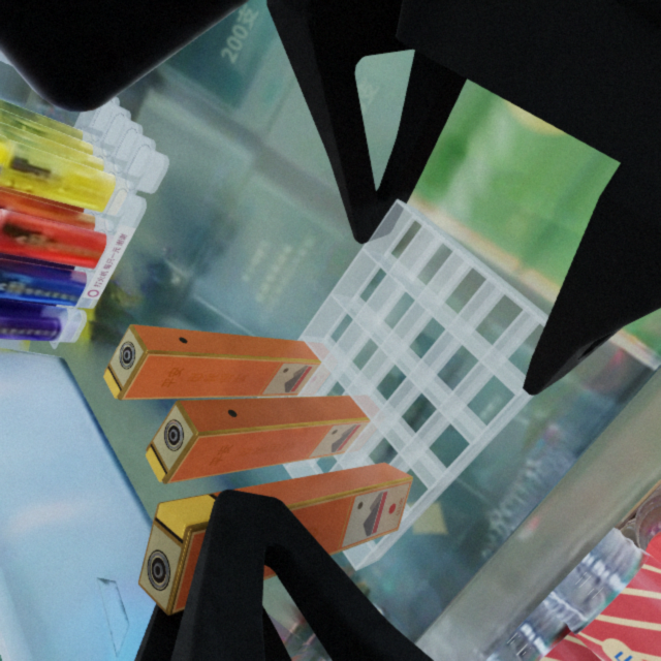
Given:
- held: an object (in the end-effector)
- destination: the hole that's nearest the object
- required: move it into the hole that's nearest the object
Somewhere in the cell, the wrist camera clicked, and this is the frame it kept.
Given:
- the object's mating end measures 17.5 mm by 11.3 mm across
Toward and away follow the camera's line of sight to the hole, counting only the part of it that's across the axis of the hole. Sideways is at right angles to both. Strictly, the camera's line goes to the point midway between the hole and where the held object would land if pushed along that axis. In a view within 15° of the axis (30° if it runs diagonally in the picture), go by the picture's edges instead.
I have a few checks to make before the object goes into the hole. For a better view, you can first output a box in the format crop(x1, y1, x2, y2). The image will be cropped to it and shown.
crop(270, 400, 470, 600)
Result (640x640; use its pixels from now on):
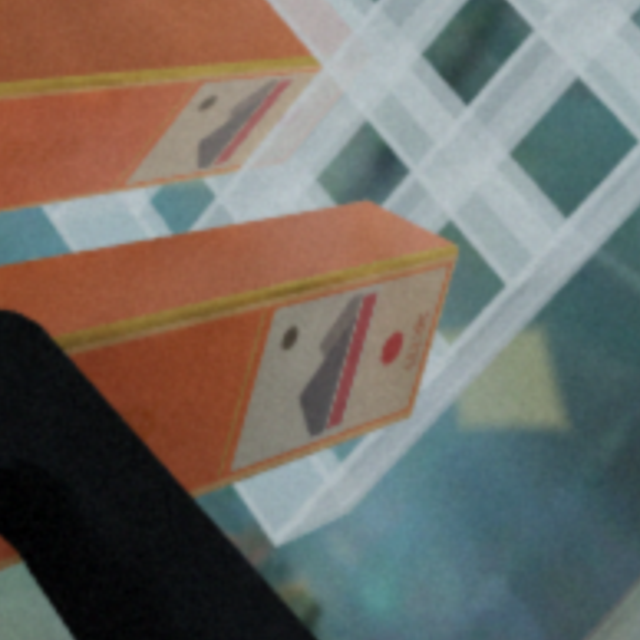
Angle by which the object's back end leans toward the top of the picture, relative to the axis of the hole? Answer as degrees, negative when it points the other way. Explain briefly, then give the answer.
Leading end at (389, 307)
30 mm back along its center line: (194, 360)
If it were straight, that would be at (200, 366)
The difference has a component of 7.9 px toward the top of the picture
At about 12.88 px/mm, that's 7.9 / 12.88 = 0.6 mm
Its back end leans asin(0.6 / 30) = 1° that way, so its leading end points toward the bottom of the picture
Answer: 1
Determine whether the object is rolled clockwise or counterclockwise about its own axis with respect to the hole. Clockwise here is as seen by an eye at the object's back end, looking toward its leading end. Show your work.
Across its leading end, its midline runs from (365, 392) to (414, 220)
Matched to the hole, that would run from (336, 366) to (444, 245)
So it's rolled about 25° counterclockwise
Answer: Counterclockwise
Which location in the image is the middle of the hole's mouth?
(401, 295)
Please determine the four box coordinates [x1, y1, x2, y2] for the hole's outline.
[305, 178, 505, 412]
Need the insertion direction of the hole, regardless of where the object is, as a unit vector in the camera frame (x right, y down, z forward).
[0.60, 0.08, 0.79]
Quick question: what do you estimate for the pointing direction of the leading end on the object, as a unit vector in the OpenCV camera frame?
[0.62, 0.09, 0.78]
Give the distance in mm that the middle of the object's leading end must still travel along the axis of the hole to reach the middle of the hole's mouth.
2.4 mm
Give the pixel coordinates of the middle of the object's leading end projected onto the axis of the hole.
(389, 299)
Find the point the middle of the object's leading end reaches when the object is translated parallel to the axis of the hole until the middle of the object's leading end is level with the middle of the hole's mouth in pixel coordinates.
(402, 303)
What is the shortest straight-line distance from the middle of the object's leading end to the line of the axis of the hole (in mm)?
0.7 mm
